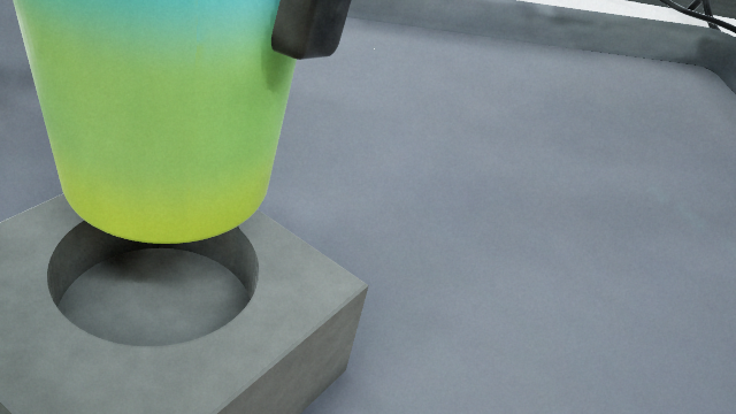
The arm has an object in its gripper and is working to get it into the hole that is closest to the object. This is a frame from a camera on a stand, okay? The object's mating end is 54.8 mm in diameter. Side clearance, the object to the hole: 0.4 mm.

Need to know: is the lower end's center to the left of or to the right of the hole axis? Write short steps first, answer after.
Lower end at [168, 182], hole at [157, 265]
Gap along the axis ≈ 23.9 mm
Pushed straight in, it lands at [168, 247]
Its miss has a component of 10.9 px to the right
Scale that way ≈ 3.73 px/mm
Offset = 10.9 / 3.73 = 2.9 mm
Answer: Right

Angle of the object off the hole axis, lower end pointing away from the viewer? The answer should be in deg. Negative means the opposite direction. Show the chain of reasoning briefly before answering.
Lower end at [168, 182]
50 mm back along its center line: [167, 0]
If it were straight, that would be at [170, 2]
The difference has a component of 1.8 px away from the viewer
At about 2.01 px/mm, that's 1.8 / 2.01 = 0.9 mm
Its back end leans asin(0.9 / 50) = 1° that way, so its lower end points toward the viewer
Answer: -1

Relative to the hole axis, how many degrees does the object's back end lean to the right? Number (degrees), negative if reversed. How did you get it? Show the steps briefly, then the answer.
Lower end at [168, 182]
50 mm back along its center line: [167, 0]
If it were straight, that would be at [170, 2]
The difference has a component of 3.2 px to the left
At about 4.79 px/mm, that's 3.2 / 4.79 = 0.7 mm
Its back end leans asin(0.7 / 50) = 1° that way, so its lower end points to the right
Answer: -1

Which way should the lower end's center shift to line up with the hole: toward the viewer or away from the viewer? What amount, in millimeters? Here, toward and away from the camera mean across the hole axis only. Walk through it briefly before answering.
Lower end at [168, 182], hole at [157, 265]
Gap along the axis ≈ 23.9 mm
Pushed straight in, it lands at [168, 247]
Its miss has a component of 17.9 px away from the viewer
Scale that way ≈ 2.52 px/mm
Offset = 17.9 / 2.52 = 7.1 mm
Answer: 7.1 mm toward
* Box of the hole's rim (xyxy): [47, 201, 259, 346]
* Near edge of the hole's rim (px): [156, 346]
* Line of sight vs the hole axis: 45 degrees
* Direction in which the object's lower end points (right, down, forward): [-0.17, 0.77, 0.62]
